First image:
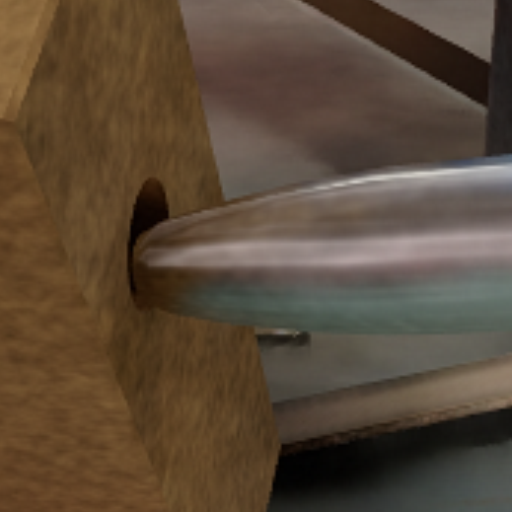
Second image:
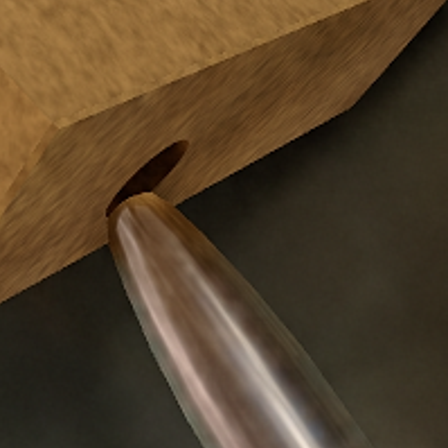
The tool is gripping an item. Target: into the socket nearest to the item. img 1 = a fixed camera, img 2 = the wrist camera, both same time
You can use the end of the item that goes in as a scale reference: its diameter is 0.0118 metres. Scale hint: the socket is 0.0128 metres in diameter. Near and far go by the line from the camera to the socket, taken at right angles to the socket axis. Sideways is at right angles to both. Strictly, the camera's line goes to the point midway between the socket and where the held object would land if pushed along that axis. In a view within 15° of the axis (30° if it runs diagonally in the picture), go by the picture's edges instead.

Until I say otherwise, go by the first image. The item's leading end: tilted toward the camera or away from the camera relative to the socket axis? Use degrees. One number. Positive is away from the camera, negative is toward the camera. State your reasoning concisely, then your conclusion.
If it were straight, the item would be seen about 73° from end-on
It's seen about 61° from end-on
Its back end leans 73 - 61 = 12° toward the camera, so its leading end points away from the camera
Answer: 12

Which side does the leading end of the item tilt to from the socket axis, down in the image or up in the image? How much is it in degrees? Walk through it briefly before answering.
Leading end at x=143, y=268
30 mm back along its center line: x=454, y=250
If it were straight, that would be at x=466, y=300
The difference has a component of 48.1 px up in the image
At about 11.62 px/mm, that's 48.1 / 11.62 = 4.1 mm
Its back end leans asin(4.1 / 30) = 8° that way, so its leading end points down in the image
Answer: Down, 8°

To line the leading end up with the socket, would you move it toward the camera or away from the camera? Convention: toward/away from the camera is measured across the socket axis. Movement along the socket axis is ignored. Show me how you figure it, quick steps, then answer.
The first image: leading end at x=143, y=268, socket at x=149, y=245
The second image: leading end at x=128, y=206, socket at x=147, y=179
Let g be the gap along the axis, d the offset away from the first image's camera, and s the offset downward in the first image
s ≈ 2.2 mm
In the first image it looks -0.4 mm out along the axis: 0.96 g + 0.29 d = -0.4
In the second image it looks -3.8 mm across the axis (right is positive): 0.95 d - 0.3 s = -3.8
Solving: g = 0.6 mm, d = -3.3 mm
Answer: Away
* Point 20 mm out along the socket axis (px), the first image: x=357, y=265
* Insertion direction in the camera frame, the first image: [-0.98, -0.12, 0.15]
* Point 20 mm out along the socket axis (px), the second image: x=271, y=309
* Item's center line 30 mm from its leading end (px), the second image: x=275, y=432
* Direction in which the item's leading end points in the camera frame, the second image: [-0.44, -0.75, 0.50]
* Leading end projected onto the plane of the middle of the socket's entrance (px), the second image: x=125, y=202
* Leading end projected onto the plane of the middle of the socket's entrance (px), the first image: x=137, y=268
